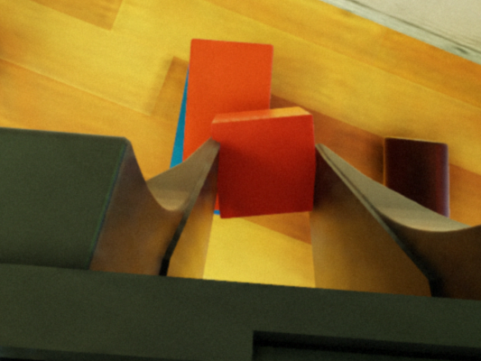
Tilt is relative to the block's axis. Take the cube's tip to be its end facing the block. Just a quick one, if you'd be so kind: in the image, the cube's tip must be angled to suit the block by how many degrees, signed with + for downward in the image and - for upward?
+10°

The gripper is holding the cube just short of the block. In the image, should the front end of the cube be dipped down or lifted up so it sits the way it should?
down

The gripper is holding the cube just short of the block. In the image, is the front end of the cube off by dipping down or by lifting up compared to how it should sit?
up

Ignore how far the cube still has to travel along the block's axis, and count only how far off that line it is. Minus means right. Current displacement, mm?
-12 mm

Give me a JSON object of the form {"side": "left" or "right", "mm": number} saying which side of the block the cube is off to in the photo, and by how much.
{"side": "right", "mm": 12}

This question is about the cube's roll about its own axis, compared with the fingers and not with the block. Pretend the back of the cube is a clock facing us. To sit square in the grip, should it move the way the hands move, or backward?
It should move the way the hands move, 10°.

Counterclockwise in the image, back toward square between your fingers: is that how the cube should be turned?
No

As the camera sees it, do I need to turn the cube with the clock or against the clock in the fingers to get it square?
with

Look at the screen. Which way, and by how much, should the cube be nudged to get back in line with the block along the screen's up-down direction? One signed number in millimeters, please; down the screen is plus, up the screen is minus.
-9 mm

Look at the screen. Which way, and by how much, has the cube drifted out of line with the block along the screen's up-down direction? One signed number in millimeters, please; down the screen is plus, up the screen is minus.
+9 mm

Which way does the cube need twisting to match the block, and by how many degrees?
Clockwise, 9°

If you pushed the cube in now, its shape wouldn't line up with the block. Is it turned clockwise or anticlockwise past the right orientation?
It's turned anticlockwise past it.

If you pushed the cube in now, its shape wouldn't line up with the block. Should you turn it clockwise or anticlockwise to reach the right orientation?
Turn it clockwise.
